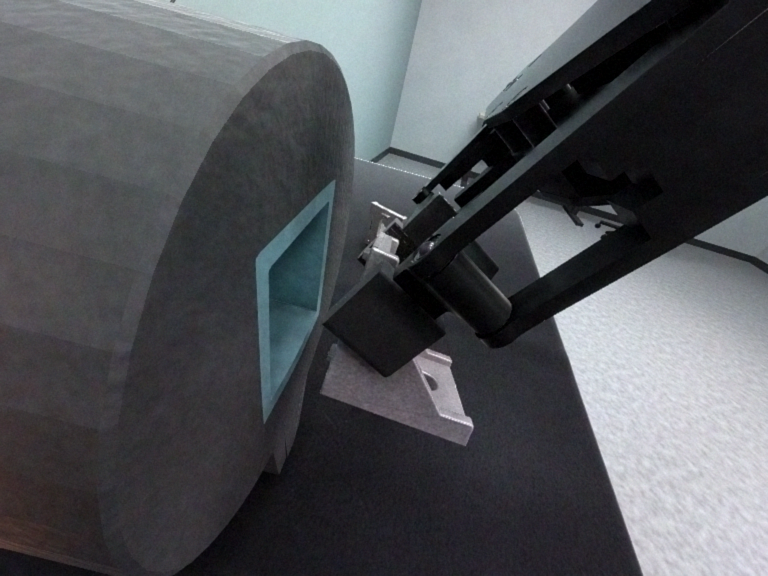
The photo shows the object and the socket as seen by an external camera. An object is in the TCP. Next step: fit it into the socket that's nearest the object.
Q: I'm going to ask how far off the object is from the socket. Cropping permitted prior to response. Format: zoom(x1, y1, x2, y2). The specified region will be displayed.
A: zoom(190, 140, 580, 530)
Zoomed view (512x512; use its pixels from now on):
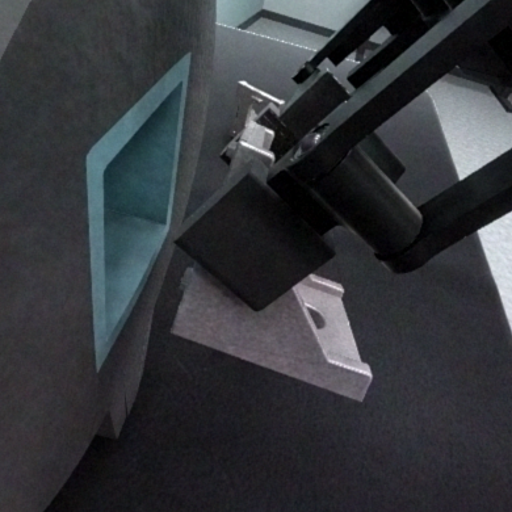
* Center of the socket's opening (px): (145, 210)
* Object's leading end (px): (204, 215)
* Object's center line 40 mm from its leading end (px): (374, 277)
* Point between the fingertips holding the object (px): (246, 198)
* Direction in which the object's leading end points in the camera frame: [-0.94, -0.35, -0.05]
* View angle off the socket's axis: 76°
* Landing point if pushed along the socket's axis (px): (156, 202)
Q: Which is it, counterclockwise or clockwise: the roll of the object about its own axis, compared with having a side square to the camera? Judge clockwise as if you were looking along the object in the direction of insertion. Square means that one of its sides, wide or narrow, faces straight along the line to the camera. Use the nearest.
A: Counterclockwise
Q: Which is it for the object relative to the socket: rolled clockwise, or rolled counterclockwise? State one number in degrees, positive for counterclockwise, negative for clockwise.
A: -20
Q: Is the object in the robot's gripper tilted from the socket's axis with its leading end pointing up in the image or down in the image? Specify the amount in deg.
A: Up, 5°
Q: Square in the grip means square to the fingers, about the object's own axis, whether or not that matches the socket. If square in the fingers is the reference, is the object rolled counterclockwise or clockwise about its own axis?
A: Clockwise
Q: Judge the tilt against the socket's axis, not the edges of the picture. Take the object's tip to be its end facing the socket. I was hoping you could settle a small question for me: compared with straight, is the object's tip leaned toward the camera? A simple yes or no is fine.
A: Yes
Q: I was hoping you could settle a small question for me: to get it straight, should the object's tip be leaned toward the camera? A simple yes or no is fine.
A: No
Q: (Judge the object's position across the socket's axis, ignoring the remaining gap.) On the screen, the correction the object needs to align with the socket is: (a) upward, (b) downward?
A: (b) downward
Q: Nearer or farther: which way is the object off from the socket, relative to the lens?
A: Farther
